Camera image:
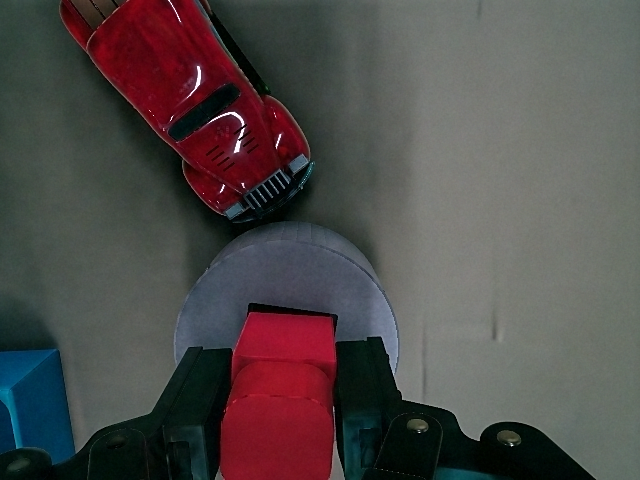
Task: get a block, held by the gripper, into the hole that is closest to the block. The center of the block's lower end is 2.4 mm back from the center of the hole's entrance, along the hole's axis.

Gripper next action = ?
Roll the block 5 degrees clockwise, as seen from its back end. Then push it straight in.
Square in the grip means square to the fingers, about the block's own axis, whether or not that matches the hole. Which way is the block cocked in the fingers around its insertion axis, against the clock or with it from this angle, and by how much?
With the clock, 7°
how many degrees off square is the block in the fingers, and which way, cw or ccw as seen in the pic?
7° cw
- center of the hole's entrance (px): (287, 351)
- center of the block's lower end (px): (288, 354)
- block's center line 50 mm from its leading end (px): (278, 429)
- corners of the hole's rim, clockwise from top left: (248, 302), (338, 314), (324, 397), (237, 386)
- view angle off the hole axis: 25 degrees
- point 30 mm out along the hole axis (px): (283, 391)
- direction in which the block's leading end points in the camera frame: [-0.01, -0.18, 0.98]
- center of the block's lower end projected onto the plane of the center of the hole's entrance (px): (288, 351)
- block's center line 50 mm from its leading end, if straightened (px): (281, 433)
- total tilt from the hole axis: 2 degrees
